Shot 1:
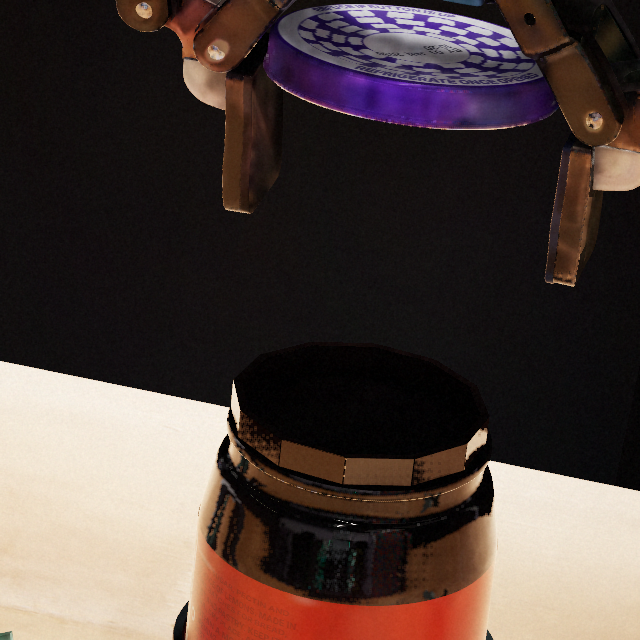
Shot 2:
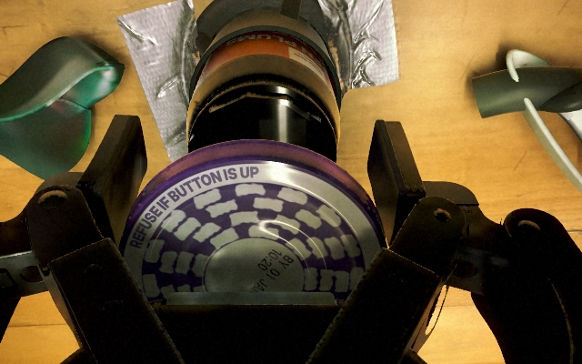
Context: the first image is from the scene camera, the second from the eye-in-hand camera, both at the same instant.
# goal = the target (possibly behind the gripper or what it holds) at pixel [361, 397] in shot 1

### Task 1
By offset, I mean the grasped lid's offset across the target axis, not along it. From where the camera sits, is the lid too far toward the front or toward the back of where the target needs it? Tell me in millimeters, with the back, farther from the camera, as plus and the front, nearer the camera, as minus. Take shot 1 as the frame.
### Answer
+11 mm

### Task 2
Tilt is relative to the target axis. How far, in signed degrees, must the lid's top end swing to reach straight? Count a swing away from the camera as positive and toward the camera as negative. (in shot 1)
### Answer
-4°

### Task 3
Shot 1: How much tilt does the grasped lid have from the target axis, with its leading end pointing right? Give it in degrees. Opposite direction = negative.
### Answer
-1

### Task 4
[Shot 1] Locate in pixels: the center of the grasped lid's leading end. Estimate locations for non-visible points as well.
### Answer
[411, 82]

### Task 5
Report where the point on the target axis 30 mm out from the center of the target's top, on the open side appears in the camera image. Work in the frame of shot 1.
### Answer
[374, 280]

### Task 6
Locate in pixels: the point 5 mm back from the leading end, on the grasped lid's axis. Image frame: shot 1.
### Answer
[414, 61]

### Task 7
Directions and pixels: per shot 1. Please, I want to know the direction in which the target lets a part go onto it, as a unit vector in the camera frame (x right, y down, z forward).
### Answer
[-0.10, 0.90, 0.43]

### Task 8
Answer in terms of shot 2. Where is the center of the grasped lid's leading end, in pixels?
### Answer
[255, 260]

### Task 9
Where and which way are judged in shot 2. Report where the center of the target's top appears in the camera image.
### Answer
[261, 166]

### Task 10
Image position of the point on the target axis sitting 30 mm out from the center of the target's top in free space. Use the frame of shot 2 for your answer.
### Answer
[259, 206]

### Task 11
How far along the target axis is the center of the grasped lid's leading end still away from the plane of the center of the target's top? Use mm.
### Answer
74 mm

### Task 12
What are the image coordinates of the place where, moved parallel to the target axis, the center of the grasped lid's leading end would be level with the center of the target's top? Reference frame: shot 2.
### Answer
[262, 139]

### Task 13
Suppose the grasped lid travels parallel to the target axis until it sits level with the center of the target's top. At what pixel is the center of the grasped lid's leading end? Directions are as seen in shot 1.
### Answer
[377, 377]

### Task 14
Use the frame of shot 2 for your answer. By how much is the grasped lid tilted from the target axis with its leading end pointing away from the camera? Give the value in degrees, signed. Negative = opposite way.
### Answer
4

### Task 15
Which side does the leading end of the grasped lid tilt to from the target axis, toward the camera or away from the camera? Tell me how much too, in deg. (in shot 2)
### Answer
Away, 4°

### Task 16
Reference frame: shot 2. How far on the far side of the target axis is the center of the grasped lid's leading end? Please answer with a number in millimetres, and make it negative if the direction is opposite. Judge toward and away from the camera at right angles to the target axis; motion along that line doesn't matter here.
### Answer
-12

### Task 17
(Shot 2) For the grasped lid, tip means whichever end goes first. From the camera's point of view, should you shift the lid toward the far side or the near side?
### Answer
The far side
